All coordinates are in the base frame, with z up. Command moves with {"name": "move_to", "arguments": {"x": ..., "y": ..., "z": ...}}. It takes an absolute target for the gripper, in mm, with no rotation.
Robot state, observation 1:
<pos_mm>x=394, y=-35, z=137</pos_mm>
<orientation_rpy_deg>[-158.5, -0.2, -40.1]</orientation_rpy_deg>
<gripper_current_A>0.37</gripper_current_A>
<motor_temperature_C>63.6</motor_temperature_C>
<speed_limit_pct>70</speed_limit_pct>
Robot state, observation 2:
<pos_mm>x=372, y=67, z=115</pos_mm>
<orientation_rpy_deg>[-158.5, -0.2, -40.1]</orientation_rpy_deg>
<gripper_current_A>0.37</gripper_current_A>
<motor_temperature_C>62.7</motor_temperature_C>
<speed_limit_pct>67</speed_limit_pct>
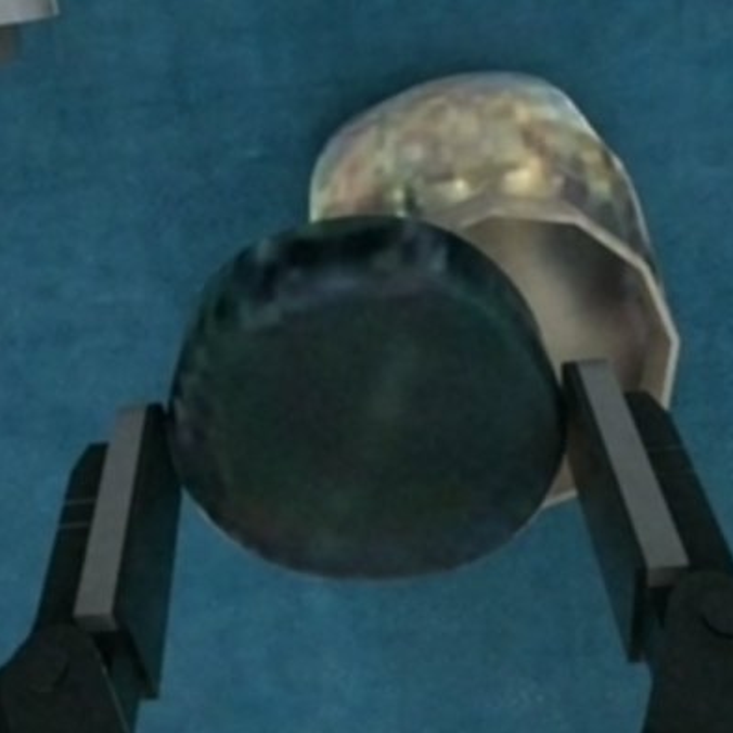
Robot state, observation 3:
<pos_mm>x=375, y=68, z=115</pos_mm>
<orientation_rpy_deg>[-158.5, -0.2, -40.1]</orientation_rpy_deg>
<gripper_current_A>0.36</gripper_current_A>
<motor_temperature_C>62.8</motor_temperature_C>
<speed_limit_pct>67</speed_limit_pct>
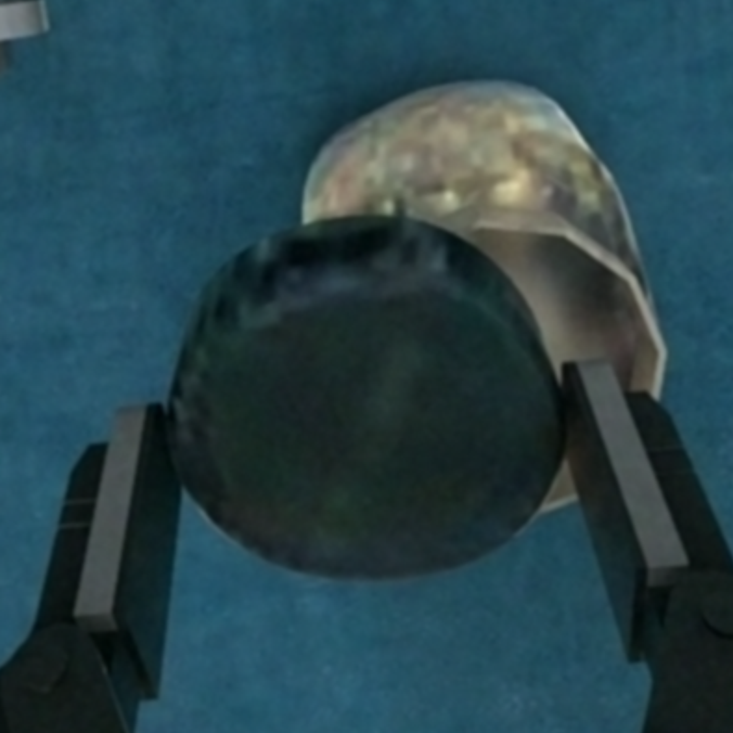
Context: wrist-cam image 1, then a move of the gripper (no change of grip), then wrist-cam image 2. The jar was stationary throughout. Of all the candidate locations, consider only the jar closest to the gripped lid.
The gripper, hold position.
{"name": "move_to", "arguments": {"x": 375, "y": 68, "z": 115}}
